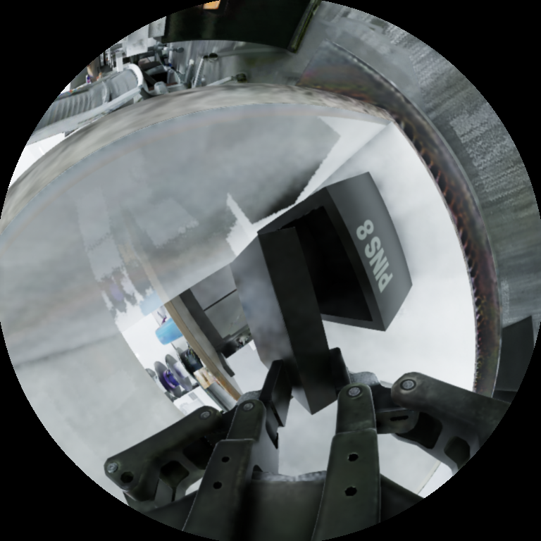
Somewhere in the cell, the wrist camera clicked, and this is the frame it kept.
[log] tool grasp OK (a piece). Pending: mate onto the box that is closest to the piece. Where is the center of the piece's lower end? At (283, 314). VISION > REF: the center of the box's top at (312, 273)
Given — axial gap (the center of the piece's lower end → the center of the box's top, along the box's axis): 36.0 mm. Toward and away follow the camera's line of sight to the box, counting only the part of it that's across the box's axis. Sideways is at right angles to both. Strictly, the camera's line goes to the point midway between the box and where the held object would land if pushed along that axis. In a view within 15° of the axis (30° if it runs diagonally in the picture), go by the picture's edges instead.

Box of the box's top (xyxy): [257, 186, 386, 332]
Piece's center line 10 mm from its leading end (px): (270, 319)
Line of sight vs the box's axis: 56°
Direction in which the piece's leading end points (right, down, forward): [0.90, -0.27, 0.35]
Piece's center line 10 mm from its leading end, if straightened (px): (272, 323)
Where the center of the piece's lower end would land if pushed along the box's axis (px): (316, 287)

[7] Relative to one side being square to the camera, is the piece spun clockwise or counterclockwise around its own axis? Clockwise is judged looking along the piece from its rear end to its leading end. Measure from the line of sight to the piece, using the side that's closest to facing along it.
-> Clockwise

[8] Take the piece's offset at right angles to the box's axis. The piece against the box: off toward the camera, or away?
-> away

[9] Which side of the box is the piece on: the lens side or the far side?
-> the far side

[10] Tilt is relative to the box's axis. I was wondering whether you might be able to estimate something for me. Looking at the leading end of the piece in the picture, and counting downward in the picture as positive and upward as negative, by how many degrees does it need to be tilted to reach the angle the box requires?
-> -16°

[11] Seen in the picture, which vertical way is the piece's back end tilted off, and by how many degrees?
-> Up, 16°

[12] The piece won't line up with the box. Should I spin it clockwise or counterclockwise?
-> Spin it 3° clockwise.

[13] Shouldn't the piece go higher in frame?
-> Yes
